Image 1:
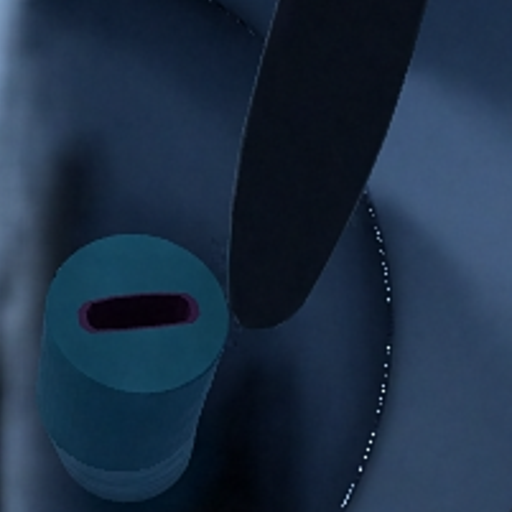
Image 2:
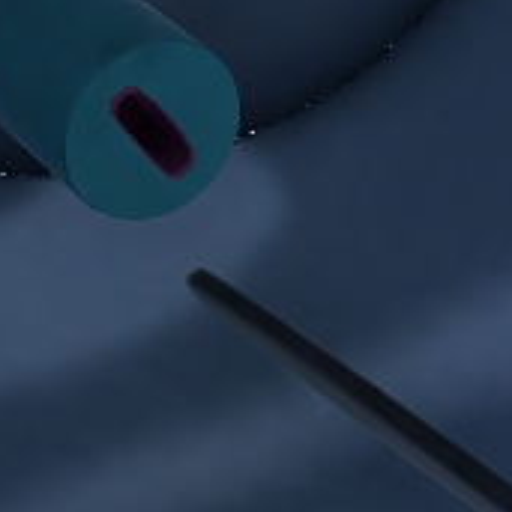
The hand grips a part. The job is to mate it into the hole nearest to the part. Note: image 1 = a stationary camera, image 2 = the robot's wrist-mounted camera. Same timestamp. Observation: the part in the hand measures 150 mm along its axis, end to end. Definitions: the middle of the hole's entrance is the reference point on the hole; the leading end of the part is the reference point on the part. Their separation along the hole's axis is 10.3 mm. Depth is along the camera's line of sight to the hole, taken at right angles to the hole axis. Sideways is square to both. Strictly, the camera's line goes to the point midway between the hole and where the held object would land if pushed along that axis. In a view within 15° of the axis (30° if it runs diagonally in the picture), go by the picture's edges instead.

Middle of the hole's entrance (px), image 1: x=139, y=311
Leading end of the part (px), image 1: x=261, y=318
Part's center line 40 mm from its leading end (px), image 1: x=333, y=59
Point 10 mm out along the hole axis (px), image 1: x=149, y=266
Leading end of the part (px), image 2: x=203, y=284
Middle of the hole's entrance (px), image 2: x=154, y=132
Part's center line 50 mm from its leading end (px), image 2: x=498, y=498
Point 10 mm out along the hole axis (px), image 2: x=200, y=170
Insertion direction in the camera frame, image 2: [-0.56, -0.37, 0.74]
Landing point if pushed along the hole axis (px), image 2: x=156, y=242
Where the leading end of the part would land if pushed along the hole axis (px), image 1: x=244, y=361

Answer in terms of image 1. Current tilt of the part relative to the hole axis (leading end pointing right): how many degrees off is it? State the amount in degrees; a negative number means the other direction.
3

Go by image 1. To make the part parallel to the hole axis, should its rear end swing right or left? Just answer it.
Right

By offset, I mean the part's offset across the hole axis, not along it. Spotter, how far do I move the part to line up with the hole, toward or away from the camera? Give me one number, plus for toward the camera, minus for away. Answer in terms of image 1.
-2.1 mm

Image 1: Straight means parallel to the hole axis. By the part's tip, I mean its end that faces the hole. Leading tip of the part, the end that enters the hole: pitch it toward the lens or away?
Away

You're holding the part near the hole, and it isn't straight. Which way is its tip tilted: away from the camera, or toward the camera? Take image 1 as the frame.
toward
